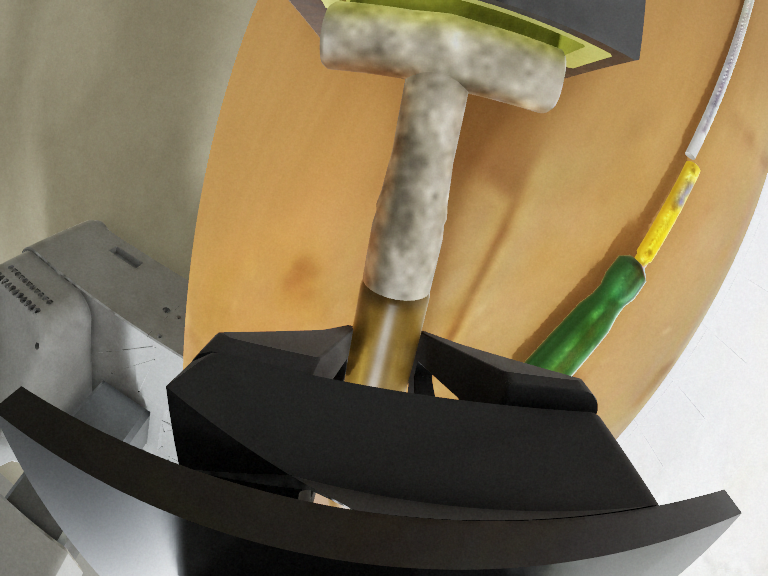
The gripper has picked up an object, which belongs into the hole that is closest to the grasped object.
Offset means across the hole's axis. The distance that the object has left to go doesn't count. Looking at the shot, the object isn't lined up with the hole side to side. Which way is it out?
Left
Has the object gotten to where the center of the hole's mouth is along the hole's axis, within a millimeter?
yes
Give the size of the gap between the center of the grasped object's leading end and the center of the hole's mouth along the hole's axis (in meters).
0.0007 m
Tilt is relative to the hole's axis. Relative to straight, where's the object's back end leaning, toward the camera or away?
It's leaning away from the camera.
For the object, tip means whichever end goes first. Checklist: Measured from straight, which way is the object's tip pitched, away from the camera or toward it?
The tip is pitched 4° toward the camera.
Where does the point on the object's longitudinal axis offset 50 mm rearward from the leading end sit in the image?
(416, 187)
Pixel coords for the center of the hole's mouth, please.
(462, 16)
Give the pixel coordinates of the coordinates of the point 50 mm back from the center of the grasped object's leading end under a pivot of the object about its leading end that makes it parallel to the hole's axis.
(413, 189)
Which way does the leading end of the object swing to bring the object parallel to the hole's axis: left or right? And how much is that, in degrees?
right, 1°
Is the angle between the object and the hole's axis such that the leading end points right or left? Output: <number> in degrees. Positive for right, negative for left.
-1
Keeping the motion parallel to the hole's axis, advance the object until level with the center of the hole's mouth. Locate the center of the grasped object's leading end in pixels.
(450, 14)
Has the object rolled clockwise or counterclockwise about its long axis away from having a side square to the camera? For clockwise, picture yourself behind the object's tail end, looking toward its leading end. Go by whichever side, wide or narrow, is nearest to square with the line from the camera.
clockwise
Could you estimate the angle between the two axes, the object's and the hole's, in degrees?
4°
